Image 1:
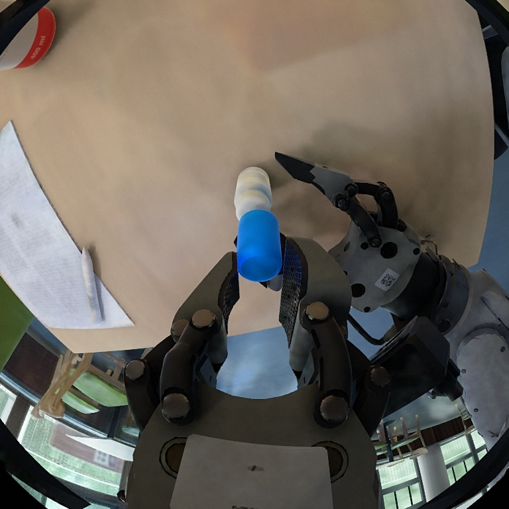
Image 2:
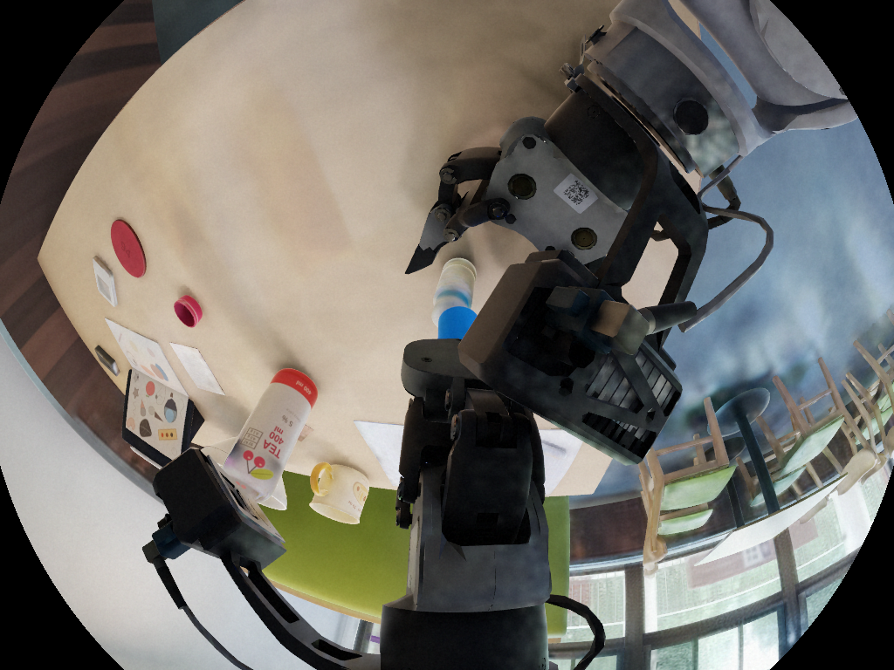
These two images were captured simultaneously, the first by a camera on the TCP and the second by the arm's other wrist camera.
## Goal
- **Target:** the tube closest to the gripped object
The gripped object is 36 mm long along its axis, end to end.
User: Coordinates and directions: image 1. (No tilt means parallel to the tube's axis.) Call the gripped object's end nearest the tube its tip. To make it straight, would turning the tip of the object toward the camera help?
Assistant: No
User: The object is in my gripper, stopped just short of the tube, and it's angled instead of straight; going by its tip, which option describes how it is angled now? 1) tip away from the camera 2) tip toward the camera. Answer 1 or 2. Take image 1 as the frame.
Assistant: 2
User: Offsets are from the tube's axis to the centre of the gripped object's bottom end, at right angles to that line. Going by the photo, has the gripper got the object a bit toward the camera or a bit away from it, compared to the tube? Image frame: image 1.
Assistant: A bit away from the camera, 6 mm.
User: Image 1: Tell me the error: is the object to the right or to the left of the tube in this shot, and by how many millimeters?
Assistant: To the right, 3 millimeters
